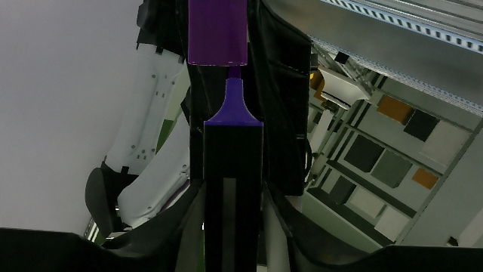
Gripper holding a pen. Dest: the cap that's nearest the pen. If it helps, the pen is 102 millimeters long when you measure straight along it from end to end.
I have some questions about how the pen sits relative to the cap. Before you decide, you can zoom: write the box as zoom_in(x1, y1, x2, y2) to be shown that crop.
zoom_in(160, 10, 320, 170)
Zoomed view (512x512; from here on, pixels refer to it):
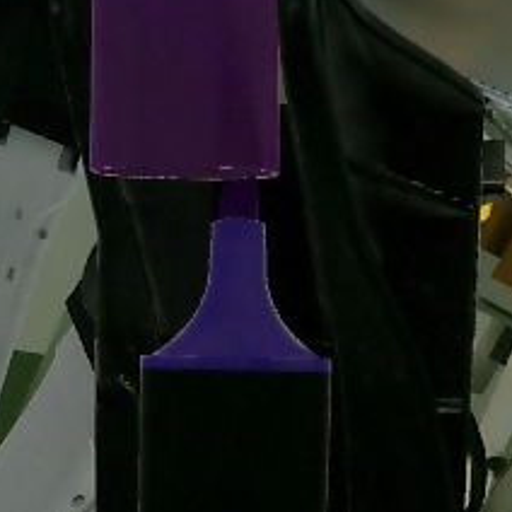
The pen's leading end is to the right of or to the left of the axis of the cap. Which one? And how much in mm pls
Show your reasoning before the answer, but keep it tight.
Leading end at (240, 176), cap at (184, 173)
Gap along the axis ≈ 0.3 mm
Pushed straight in, it lands at (240, 174)
Its miss has a component of 55.6 px right
Scale that way ≈ 7.0 px/mm
Offset = 55.6 / 7.0 = 7.9 mm
So: 7.9 mm right
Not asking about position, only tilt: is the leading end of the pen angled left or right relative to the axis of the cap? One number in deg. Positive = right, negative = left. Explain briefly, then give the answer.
Leading end at (240, 176)
30 mm back along its center line: (236, 385)
If it were straight, that would be at (237, 384)
The difference has a component of 1.9 px left
At about 6.87 px/mm, that's 1.9 / 6.87 = 0.3 mm
Its back end leans asin(0.3 / 30) = 1° that way, so its leading end points right
So: 1
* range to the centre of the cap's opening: 14.9 cm
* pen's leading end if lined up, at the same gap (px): (184, 175)
